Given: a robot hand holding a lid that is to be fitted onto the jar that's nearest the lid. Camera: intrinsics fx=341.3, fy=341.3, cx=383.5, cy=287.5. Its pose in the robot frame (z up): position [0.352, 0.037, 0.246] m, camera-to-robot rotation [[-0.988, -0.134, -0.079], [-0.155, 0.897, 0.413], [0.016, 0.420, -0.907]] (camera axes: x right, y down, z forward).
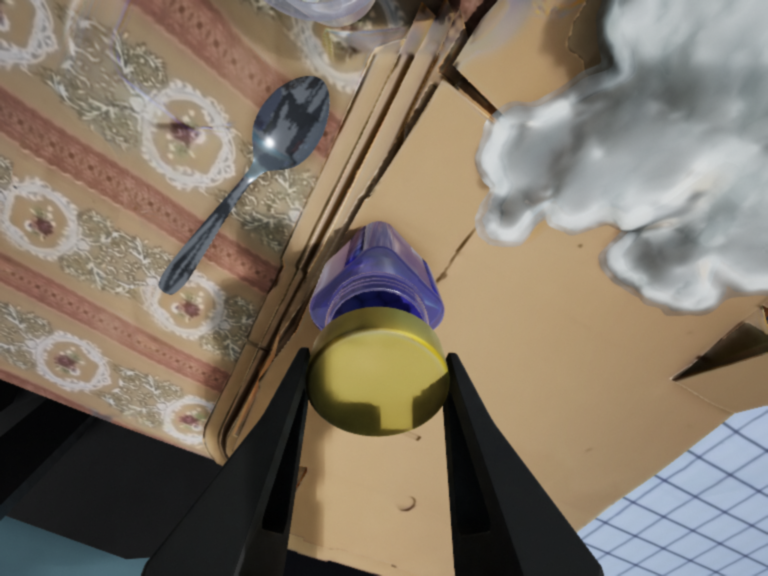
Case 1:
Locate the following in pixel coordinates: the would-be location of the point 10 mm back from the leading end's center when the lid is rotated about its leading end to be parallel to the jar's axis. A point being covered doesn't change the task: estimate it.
(377, 377)
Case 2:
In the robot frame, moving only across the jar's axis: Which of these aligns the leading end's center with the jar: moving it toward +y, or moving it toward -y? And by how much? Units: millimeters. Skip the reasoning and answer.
2.2 mm +y
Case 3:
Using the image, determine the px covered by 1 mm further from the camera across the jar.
1.7
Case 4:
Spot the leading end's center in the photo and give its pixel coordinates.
(377, 362)
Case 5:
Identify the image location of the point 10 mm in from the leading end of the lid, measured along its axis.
(377, 379)
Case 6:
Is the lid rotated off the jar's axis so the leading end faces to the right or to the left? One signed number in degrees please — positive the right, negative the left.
-0.1
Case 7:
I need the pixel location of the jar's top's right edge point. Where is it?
(428, 334)
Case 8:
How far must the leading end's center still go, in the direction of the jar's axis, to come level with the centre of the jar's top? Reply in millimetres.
25.8 mm
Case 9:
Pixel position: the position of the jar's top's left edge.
(325, 334)
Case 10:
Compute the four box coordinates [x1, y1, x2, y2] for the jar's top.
[325, 287, 428, 375]
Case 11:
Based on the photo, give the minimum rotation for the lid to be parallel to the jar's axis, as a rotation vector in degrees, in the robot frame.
[4, 1, 0]
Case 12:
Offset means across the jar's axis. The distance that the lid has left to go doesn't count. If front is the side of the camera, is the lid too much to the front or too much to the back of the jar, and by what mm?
Too much to the front, 2.1 mm.
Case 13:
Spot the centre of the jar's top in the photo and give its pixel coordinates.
(377, 334)
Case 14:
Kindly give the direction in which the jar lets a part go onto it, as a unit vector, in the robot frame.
[0.00, 0.00, -1.00]
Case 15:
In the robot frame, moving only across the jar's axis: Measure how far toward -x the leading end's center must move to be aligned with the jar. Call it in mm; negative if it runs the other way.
0.0
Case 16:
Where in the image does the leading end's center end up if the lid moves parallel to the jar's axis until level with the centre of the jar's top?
(377, 330)
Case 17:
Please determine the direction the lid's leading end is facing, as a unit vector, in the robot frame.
[0.01, -0.06, -1.00]
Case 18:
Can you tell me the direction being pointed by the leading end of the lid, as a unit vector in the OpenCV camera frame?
[-0.02, -0.48, 0.88]
